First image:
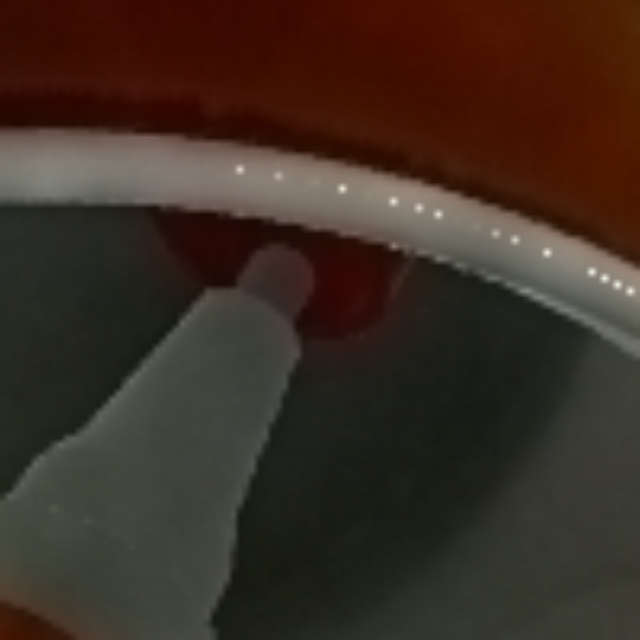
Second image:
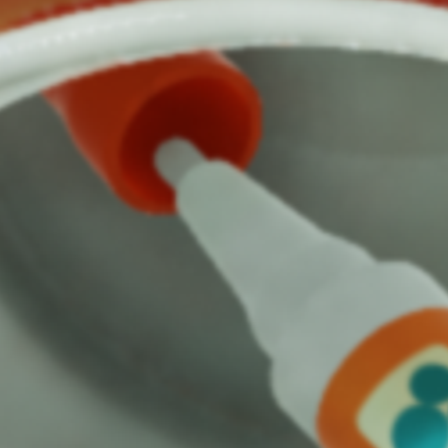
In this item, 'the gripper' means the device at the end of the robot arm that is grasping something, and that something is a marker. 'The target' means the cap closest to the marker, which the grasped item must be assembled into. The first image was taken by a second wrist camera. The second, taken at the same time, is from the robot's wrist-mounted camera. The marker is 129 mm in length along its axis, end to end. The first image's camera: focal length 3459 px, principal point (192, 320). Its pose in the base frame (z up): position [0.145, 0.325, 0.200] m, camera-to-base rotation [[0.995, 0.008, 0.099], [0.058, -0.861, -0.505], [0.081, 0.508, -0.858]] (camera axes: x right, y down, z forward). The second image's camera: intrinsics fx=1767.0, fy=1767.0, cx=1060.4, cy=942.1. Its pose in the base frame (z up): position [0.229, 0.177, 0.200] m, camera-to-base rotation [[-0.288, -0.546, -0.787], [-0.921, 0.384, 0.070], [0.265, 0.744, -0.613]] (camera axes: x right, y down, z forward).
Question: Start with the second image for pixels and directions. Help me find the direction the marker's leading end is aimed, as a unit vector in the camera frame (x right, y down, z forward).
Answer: [-0.70, -0.70, 0.12]
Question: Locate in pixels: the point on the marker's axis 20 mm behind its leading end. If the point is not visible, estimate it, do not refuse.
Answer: (320, 306)
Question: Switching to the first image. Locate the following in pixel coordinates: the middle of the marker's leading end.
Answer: (290, 260)
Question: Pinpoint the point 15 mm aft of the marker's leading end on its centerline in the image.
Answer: (166, 463)
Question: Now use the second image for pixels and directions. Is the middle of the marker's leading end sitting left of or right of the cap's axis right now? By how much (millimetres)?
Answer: 1.7 mm left
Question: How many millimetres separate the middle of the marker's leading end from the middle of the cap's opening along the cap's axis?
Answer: 1.6 mm
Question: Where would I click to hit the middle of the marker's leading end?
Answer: (168, 151)
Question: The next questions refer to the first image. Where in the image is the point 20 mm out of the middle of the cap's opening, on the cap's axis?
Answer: (85, 509)
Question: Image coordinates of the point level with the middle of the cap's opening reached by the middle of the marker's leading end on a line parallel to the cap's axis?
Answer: (304, 240)
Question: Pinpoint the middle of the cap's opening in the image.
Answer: (264, 244)
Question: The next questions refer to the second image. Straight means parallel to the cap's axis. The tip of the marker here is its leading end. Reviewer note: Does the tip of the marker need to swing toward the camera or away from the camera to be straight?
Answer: The tip needs to swing 2° toward the camera.
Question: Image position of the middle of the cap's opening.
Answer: (187, 141)
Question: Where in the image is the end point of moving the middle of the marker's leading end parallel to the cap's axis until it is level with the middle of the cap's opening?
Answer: (156, 139)
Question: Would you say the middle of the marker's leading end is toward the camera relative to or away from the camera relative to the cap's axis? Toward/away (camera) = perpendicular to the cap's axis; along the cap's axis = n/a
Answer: toward
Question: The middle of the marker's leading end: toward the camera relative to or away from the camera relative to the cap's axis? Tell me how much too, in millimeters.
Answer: 2.5 mm toward
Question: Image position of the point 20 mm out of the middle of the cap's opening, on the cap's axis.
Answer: (339, 297)
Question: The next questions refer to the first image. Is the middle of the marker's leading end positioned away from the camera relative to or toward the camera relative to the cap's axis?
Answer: toward
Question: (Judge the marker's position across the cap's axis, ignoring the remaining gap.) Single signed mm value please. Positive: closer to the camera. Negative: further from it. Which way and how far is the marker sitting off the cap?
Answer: 2.6
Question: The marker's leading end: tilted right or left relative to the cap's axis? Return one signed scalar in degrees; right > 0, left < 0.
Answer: -2
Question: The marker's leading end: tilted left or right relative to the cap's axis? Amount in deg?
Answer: 2° left
